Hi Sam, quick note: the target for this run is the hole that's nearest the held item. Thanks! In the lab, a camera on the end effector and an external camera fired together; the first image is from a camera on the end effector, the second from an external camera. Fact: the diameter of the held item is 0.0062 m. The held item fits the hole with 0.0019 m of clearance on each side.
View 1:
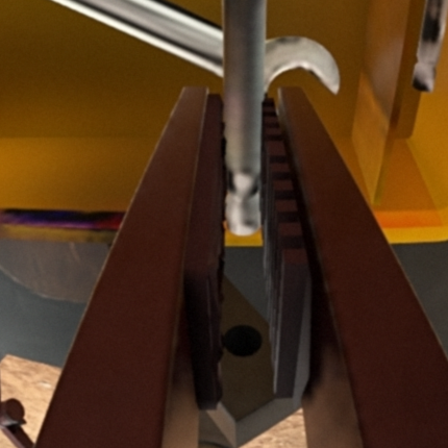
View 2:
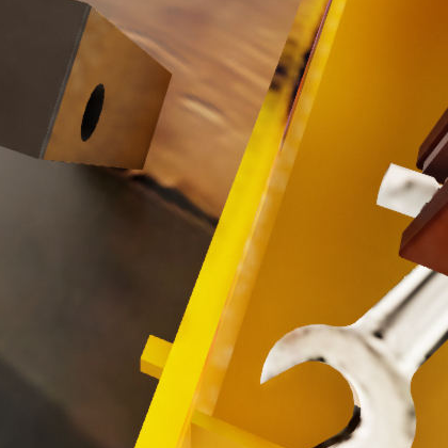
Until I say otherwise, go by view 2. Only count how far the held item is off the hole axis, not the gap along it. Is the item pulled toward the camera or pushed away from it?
pulled

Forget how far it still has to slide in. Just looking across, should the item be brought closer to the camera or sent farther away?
farther away

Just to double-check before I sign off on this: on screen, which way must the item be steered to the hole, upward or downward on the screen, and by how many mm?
Downward, 2.8 mm

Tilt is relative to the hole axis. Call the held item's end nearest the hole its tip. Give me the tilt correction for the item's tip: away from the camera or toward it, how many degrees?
Away from the camera, 3°

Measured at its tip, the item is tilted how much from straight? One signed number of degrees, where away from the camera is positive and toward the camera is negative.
-3°

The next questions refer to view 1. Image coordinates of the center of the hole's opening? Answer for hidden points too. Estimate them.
[242, 340]

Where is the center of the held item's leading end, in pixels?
[243, 225]

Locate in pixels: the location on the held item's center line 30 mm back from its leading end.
[244, 70]

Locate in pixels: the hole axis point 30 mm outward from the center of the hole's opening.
[242, 261]

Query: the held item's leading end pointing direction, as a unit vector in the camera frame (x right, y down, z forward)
[-0.01, 0.85, 0.52]

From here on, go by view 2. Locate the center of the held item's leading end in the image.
[382, 183]

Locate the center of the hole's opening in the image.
[92, 112]

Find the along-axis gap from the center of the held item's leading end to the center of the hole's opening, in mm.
45.0 mm

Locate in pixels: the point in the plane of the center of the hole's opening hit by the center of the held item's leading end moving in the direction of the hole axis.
[91, 94]

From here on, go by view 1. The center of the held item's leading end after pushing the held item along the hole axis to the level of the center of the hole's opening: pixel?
[243, 356]

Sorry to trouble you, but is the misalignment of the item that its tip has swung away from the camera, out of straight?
No

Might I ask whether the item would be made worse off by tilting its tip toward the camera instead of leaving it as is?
Yes
